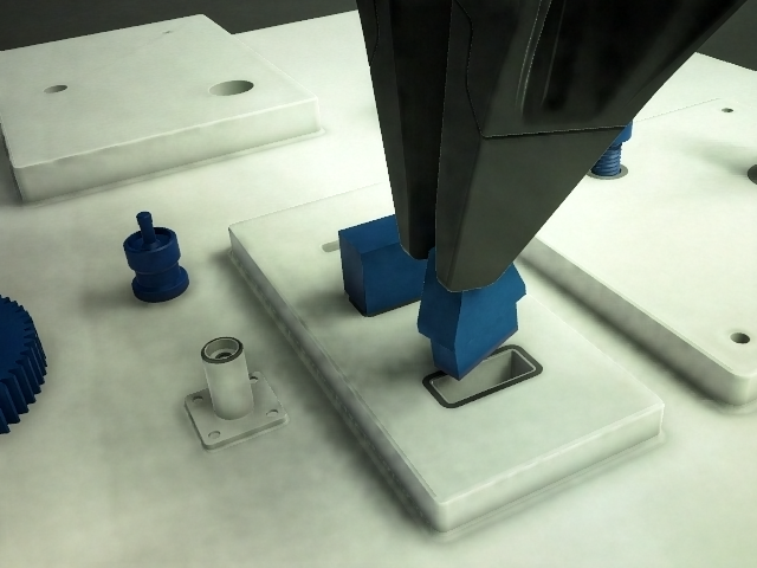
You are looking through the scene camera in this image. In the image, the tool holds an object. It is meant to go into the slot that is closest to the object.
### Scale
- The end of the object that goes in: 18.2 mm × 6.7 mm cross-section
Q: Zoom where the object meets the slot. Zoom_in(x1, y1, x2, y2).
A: zoom_in(390, 250, 590, 450)
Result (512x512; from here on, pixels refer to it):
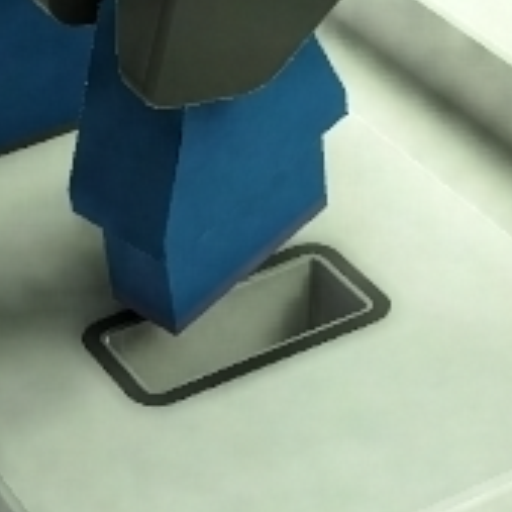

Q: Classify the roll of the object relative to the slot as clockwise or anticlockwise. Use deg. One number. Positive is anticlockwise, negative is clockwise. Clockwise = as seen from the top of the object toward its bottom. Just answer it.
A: 16

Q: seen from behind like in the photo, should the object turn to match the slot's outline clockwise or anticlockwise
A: clockwise

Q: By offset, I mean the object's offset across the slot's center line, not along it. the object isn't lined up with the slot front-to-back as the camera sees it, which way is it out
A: back, away from the camera

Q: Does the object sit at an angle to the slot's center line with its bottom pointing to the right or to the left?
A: Right

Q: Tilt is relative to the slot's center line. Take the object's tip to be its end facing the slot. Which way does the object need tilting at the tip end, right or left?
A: Left

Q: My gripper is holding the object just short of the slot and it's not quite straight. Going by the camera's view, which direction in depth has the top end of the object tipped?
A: Toward the camera

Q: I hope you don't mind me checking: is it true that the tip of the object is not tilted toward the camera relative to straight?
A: Yes

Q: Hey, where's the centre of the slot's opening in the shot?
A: (236, 320)

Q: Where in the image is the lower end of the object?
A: (221, 251)

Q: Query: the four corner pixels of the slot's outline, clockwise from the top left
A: (103, 335), (314, 254), (369, 305), (153, 391)

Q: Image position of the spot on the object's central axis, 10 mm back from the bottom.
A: (210, 156)

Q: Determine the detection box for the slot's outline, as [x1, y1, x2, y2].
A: [103, 254, 369, 391]

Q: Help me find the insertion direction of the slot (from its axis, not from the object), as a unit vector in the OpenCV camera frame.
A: [0.07, 0.84, 0.54]

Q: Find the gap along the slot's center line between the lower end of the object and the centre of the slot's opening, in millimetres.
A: 3 mm

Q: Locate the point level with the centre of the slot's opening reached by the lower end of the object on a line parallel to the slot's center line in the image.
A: (222, 281)

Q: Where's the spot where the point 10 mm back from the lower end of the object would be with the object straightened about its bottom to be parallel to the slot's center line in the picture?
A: (221, 147)
